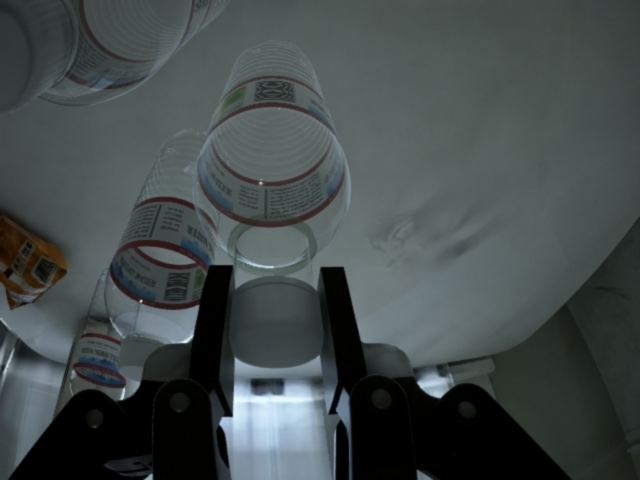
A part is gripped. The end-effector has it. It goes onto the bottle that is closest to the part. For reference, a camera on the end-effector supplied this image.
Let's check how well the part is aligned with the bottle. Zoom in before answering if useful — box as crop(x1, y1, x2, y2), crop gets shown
crop(130, 150, 380, 400)
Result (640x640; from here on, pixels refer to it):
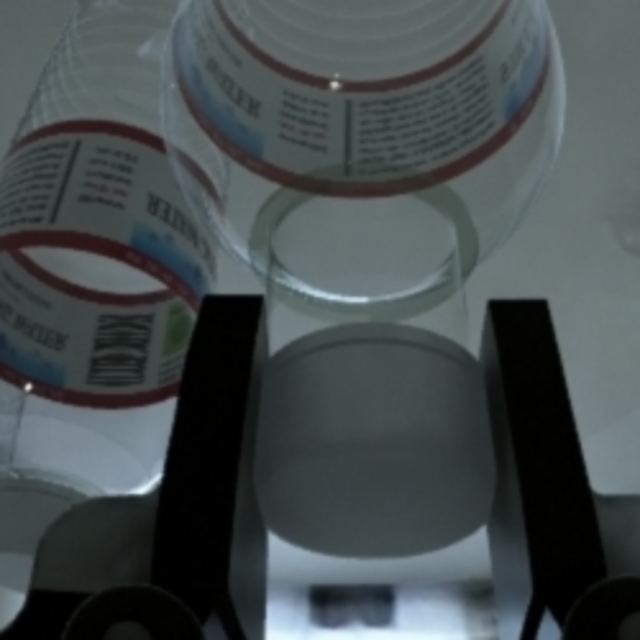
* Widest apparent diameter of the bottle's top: 230 px
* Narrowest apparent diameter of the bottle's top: 158 px
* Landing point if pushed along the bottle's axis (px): (367, 282)
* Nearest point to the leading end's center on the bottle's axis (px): (368, 378)
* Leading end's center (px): (372, 402)
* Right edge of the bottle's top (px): (479, 252)
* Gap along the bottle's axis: 19.0 mm
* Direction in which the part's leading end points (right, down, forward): [-0.11, -0.65, 0.75]
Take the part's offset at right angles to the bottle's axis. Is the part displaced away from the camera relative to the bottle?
Yes
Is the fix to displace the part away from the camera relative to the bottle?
No
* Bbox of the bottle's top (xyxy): [248, 169, 478, 327]
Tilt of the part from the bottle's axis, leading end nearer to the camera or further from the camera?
Further
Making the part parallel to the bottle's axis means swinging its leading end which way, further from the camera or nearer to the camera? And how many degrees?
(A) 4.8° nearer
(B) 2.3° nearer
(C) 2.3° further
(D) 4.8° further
A
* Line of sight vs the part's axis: 52.2°
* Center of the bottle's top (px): (364, 256)
